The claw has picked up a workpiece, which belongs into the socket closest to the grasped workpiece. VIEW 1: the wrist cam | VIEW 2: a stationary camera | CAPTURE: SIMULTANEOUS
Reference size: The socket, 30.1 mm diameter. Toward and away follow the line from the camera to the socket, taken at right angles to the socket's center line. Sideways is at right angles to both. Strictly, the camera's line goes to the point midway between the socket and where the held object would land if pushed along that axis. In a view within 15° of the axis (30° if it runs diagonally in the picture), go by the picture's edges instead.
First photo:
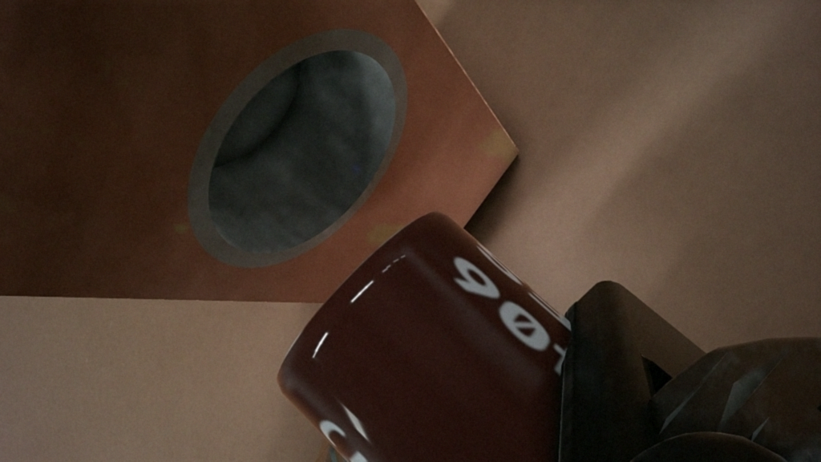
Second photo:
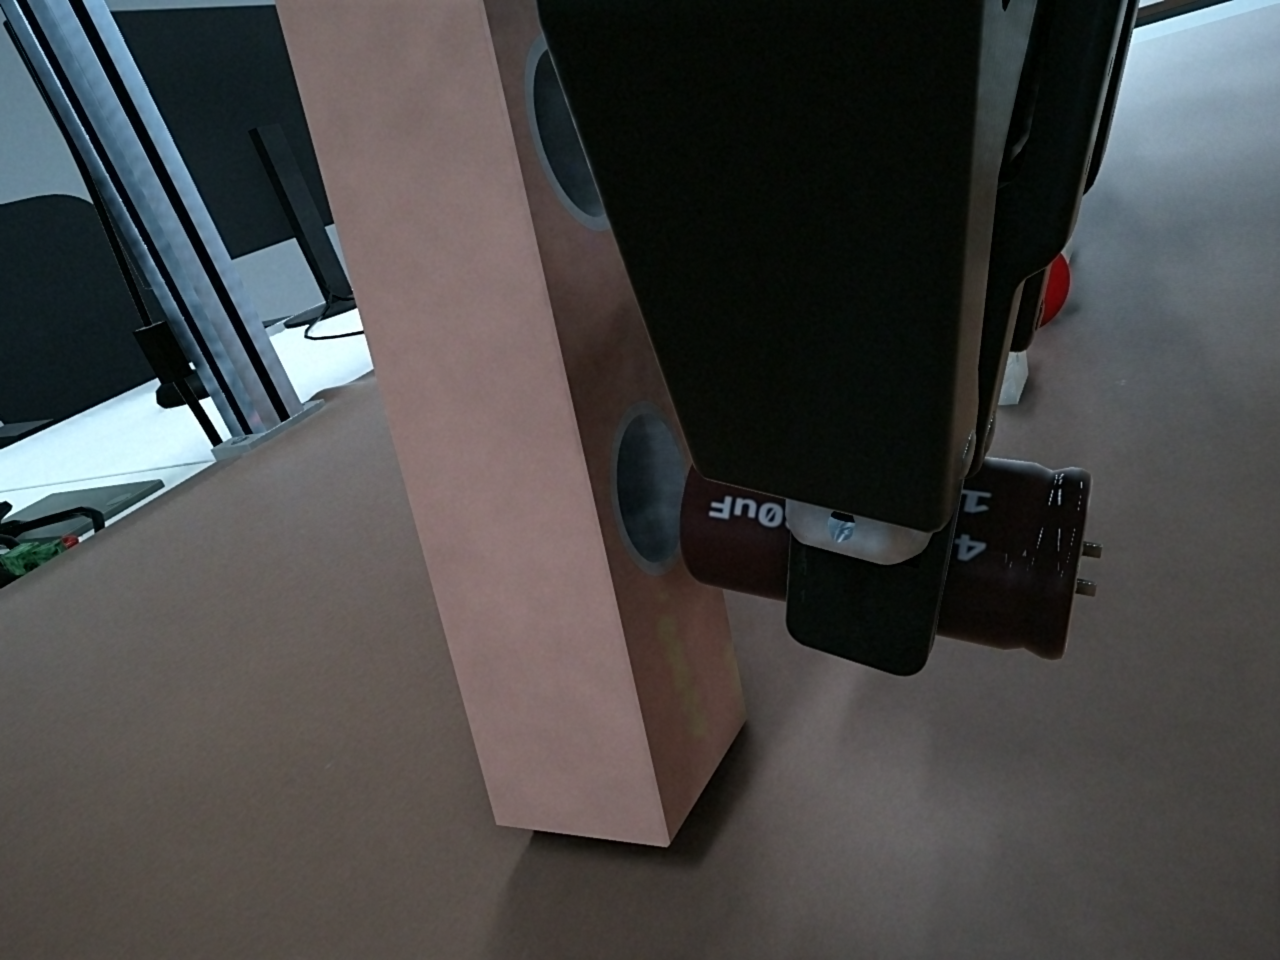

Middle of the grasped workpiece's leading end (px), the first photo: (361, 294)
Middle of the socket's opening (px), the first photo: (313, 161)
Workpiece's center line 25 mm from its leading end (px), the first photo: (516, 442)
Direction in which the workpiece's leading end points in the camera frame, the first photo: [-0.73, -0.65, 0.19]
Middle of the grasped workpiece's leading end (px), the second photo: (712, 504)
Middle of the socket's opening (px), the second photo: (653, 487)
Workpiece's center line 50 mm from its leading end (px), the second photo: (1006, 554)
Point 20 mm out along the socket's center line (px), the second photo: (747, 479)
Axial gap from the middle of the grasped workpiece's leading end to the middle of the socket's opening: 1.60 cm
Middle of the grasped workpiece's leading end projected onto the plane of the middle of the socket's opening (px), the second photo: (635, 510)
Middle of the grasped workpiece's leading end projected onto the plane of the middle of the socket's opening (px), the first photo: (282, 221)

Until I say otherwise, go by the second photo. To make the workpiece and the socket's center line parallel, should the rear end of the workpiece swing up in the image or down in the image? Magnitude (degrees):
Up, 13°

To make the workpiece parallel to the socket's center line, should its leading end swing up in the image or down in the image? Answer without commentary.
Down

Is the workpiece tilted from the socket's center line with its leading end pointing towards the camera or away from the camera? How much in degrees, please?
Away, 1°

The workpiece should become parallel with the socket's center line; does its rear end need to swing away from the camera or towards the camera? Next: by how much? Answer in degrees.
Away, 1°

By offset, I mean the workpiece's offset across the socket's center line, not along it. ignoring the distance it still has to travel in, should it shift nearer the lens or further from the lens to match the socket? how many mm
further from the lens, 8.7 mm

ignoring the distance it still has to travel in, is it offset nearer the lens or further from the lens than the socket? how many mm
nearer the lens, 8.7 mm
